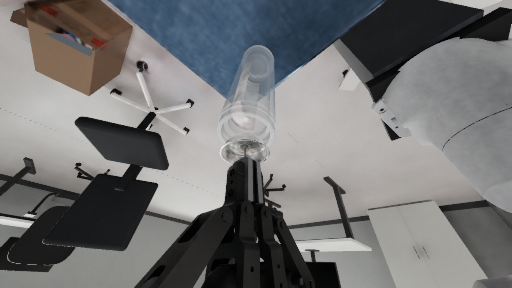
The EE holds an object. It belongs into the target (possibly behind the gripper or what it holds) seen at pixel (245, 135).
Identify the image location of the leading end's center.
(245, 142)
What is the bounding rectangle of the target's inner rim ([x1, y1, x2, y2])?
[220, 116, 270, 150]
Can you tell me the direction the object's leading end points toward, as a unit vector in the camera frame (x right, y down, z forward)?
[-0.04, -0.81, 0.58]
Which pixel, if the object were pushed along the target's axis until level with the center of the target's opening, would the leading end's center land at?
(246, 133)
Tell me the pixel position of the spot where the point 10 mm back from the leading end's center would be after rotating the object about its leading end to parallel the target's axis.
(243, 150)
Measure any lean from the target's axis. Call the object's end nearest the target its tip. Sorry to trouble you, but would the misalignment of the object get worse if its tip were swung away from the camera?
No
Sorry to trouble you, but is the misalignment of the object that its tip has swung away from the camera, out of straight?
No
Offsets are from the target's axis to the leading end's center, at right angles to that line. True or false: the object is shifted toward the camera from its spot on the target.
True
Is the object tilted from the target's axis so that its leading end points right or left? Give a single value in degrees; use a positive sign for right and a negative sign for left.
-6
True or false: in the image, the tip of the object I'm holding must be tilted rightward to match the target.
True
